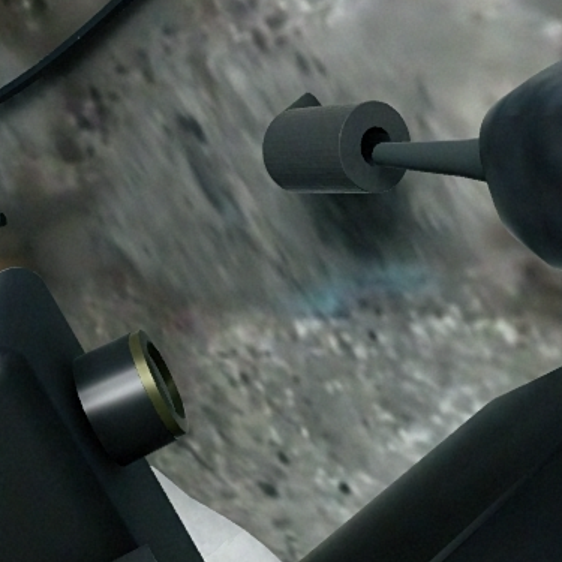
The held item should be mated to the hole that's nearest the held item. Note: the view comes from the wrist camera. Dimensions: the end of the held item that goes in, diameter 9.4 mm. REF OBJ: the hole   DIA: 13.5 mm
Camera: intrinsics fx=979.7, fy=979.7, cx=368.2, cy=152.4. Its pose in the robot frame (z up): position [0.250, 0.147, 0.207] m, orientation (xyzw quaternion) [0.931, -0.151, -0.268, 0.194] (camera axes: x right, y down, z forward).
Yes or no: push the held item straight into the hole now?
No. Swing the held item's back end 3 deg up in the image and 4 deg away from the camera, pivoting on its leading end. Shift the held item 2.7 mm up in the image and 3.3 mm away from the camera. Then push it straight in.
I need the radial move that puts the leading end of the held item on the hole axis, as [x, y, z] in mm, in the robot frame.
[1.3, 0.9, -3.9]
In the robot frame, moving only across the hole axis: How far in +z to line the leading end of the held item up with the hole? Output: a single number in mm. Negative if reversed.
-3.9
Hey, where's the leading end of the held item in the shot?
(381, 154)
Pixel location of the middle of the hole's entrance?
(376, 146)
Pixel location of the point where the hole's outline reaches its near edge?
(360, 147)
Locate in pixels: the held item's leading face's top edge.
(381, 142)
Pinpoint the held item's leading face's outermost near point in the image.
(371, 155)
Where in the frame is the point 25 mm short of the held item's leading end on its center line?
(429, 156)
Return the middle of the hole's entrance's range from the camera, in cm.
32.0 cm
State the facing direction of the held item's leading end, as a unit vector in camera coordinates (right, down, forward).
[-0.56, -0.02, 0.83]
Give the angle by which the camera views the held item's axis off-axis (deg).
35
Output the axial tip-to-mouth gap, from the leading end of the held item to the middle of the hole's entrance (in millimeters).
6.6
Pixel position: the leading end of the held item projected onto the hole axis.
(389, 146)
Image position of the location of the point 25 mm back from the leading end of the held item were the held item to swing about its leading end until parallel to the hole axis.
(434, 153)
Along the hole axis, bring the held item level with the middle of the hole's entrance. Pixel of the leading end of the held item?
(369, 155)
